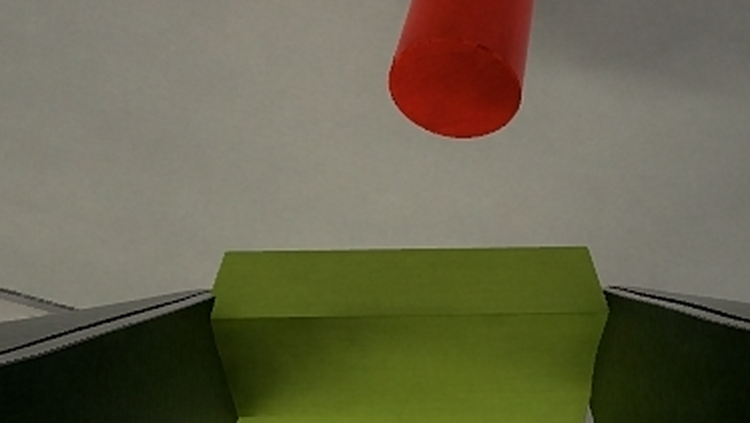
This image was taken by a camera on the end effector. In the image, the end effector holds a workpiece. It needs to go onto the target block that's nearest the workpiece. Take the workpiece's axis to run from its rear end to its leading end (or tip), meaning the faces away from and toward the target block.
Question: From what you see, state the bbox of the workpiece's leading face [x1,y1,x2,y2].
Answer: [224, 244, 588, 373]

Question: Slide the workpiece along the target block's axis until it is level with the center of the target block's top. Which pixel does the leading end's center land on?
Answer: (453, 108)

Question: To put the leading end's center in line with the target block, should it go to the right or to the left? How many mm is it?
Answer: Left, 1 mm

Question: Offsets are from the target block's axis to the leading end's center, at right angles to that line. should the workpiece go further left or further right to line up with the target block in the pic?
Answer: further left

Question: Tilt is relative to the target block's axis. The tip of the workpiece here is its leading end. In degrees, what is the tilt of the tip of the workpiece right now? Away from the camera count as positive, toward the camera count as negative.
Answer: +19°

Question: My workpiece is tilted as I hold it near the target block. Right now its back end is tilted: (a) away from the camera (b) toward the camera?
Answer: b

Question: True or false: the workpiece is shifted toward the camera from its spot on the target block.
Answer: False

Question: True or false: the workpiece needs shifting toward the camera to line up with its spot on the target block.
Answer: True

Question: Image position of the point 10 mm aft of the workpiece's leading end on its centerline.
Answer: (408, 365)

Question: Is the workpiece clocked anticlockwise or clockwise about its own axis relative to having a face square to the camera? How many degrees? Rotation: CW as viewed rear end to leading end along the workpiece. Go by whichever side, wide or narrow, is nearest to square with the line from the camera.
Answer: Anticlockwise, 1°

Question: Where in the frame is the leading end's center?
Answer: (408, 313)

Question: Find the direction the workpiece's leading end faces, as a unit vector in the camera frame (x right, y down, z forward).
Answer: [-0.03, -0.60, 0.80]
